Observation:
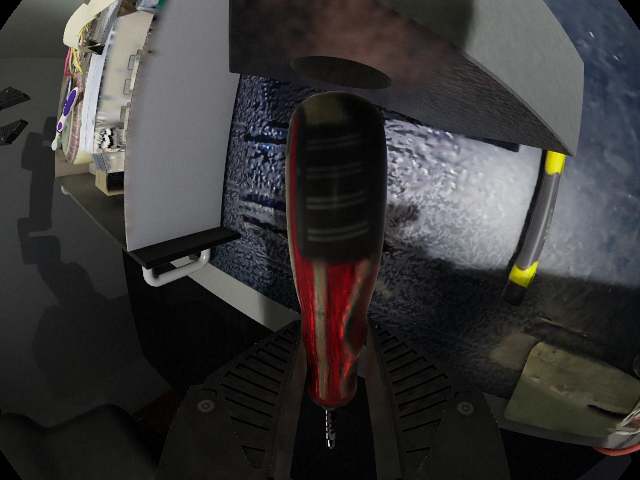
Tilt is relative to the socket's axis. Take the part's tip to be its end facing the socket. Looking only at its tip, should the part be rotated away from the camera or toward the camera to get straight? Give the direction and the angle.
Toward the camera, 7°
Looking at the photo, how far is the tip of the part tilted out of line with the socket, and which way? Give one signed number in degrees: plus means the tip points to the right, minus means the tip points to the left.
-11°
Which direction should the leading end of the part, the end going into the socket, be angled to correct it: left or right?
right
